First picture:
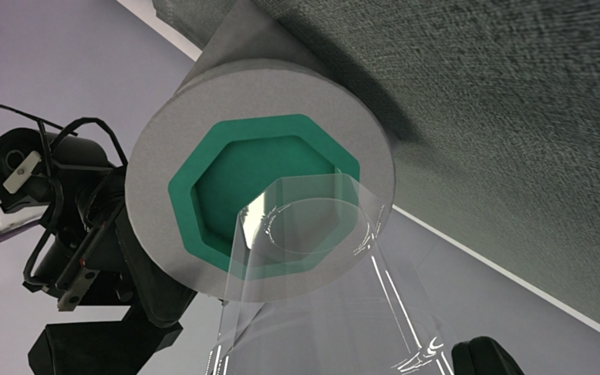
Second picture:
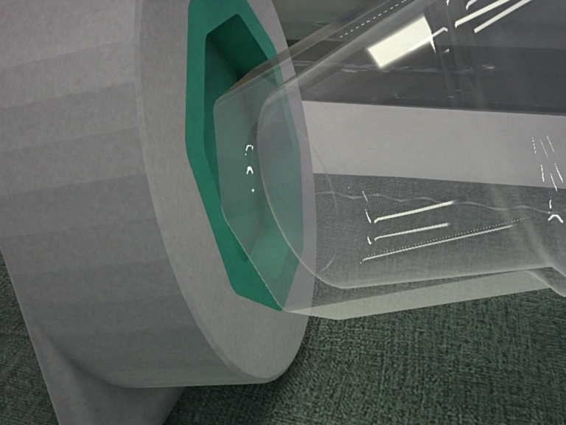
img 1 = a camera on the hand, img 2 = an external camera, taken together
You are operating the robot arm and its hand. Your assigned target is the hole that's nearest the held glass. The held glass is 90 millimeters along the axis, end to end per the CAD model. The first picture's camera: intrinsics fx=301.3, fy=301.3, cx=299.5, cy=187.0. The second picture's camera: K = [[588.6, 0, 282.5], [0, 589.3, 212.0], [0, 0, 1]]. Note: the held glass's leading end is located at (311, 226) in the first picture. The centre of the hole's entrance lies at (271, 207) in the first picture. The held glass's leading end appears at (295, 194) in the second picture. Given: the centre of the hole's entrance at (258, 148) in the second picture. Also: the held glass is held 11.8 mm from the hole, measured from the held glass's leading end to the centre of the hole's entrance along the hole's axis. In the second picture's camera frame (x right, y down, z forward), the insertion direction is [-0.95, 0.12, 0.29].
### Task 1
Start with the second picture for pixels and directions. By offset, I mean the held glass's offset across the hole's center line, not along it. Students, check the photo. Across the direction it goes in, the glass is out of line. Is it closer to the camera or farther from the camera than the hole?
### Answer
Closer
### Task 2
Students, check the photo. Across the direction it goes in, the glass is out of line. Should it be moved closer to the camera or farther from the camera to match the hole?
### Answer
Farther
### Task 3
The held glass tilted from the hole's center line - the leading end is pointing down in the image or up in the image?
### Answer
down
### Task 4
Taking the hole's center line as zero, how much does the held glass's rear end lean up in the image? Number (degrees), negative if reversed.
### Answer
11.2
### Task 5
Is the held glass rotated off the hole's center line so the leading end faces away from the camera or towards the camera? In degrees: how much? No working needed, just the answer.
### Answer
away, 12.9 degrees
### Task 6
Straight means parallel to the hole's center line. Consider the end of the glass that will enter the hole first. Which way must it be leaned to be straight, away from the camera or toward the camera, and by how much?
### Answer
Toward the camera, 12.9°
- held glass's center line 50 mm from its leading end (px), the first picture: (328, 345)
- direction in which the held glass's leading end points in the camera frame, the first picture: [-0.09, -0.69, 0.72]
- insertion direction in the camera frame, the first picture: [-0.17, -0.45, 0.88]
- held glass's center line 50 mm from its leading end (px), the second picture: (493, 123)
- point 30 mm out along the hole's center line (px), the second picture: (366, 130)
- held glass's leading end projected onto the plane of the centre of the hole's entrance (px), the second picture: (252, 200)
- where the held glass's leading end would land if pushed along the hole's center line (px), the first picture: (306, 212)
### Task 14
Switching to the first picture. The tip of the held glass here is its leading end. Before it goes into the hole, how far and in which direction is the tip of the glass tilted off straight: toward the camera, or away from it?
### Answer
15.2° toward the camera
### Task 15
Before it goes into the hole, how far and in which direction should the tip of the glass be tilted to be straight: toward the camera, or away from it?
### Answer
15.2° away from the camera
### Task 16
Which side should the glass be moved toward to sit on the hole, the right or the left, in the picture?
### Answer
left
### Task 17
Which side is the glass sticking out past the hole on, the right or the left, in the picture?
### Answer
right
